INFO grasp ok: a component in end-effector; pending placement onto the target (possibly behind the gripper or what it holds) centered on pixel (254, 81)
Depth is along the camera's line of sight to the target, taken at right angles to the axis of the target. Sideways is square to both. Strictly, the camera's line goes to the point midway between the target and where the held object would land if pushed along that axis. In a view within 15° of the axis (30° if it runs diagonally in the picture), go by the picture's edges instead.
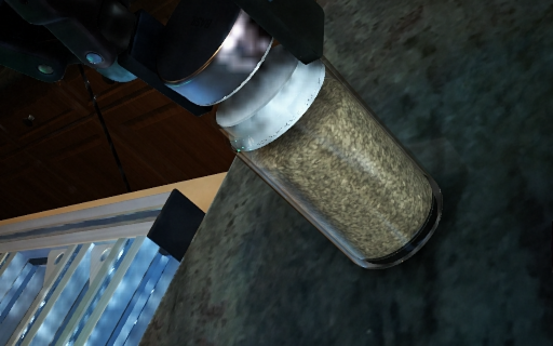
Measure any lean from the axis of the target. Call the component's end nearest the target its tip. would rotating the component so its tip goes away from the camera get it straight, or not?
no
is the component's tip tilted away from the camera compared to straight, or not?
yes
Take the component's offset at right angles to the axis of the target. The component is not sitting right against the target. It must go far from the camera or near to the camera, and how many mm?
Near to the camera, by 8 mm.
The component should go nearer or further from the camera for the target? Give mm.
Nearer, 8 mm.
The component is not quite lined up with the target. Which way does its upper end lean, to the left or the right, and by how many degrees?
To the left, 10°
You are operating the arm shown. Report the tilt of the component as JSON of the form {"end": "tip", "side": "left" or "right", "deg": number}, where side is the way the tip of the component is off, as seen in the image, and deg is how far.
{"end": "tip", "side": "right", "deg": 10}
